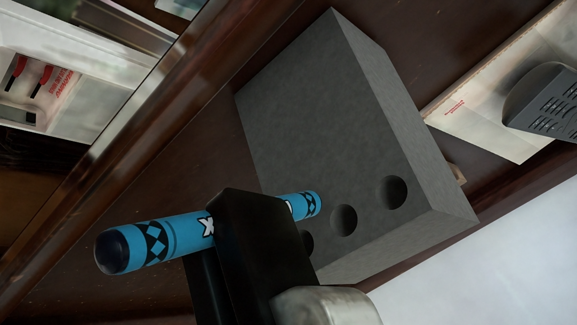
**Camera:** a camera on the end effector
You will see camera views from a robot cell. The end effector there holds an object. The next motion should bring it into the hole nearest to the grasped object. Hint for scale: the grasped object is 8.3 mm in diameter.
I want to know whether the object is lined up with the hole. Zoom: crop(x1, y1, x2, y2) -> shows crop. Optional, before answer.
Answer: crop(250, 150, 390, 290)
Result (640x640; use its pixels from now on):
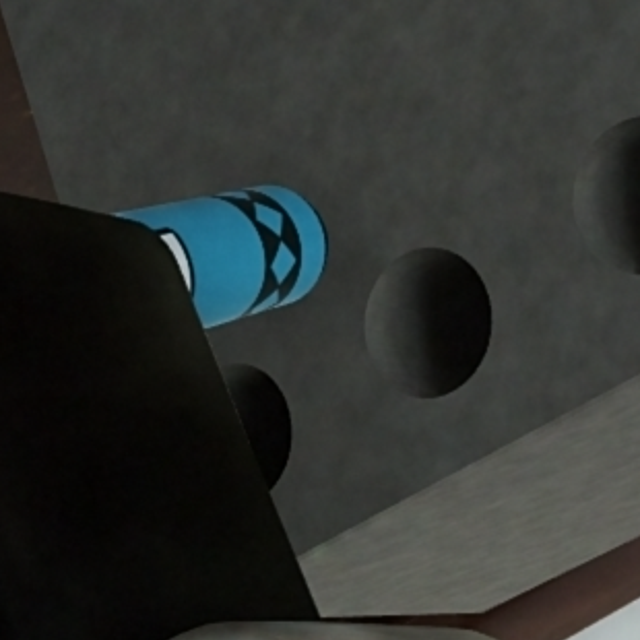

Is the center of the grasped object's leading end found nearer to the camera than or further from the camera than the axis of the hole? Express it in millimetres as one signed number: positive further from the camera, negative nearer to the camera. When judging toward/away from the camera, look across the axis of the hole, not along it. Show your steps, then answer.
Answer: Leading end at (292, 240), hole at (426, 322)
Gap along the axis ≈ 17.8 mm
Pushed straight in, it lands at (429, 269)
Its miss has a component of 6.3 px further from the camera
Scale that way ≈ 10.95 px/mm
Offset = 6.3 / 10.95 = 0.6 mm
Answer: +0.6

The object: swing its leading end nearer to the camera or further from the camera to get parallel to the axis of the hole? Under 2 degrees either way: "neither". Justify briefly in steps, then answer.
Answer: Leading end at (292, 240)
10 mm back along its center line: (221, 257)
If it were straight, that would be at (202, 221)
The difference has a component of 21.6 px nearer to the camera
At about 11.56 px/mm, that's 21.6 / 11.56 = 1.9 mm
Its tail end leans asin(1.9 / 10) = 11° that way, so its leading end points further from the camera
Answer: nearer

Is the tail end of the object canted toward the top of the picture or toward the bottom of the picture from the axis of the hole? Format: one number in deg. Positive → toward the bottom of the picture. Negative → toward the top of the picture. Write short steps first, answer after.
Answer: Leading end at (292, 240)
10 mm back along its center line: (221, 257)
If it were straight, that would be at (202, 221)
The difference has a component of 31.9 px toward the bottom of the picture
At about 15.1 px/mm, that's 31.9 / 15.1 = 2.1 mm
Its tail end leans asin(2.1 / 10) = 12° that way, so its leading end points toward the top of the picture
Answer: +12

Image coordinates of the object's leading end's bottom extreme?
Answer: (287, 289)

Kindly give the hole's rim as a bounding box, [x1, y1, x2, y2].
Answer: [364, 247, 492, 398]

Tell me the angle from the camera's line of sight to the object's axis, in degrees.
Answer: 29 degrees

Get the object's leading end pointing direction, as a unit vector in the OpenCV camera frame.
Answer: [0.52, -0.04, 0.86]

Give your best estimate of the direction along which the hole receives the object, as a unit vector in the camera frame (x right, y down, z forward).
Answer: [0.64, 0.19, 0.74]

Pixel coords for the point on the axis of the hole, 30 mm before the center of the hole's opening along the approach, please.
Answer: (176, 279)

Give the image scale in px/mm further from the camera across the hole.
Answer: 11.0

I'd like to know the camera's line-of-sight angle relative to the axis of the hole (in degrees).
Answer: 33 degrees
